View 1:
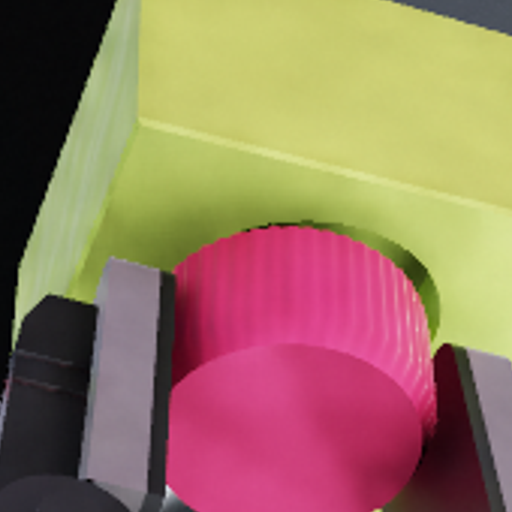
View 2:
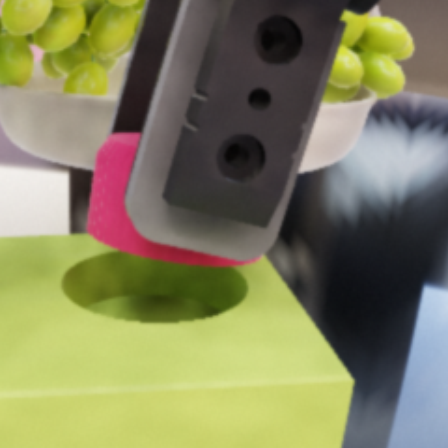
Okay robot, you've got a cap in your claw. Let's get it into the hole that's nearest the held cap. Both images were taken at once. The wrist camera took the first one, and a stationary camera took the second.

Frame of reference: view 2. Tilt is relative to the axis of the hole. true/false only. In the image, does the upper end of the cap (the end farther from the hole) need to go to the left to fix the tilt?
true

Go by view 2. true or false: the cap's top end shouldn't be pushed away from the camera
true

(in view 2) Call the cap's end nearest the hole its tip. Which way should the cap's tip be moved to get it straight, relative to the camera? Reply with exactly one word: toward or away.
away

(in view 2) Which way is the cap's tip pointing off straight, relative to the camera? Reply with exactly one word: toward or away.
toward

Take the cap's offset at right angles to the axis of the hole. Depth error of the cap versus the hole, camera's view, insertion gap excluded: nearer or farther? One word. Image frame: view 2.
farther

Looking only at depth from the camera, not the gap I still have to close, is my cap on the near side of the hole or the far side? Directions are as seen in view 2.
It's on the far side.

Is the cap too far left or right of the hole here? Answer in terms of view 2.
right

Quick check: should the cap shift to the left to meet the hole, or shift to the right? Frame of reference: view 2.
It should shift to the left.

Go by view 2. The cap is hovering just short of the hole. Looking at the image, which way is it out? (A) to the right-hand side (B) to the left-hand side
A
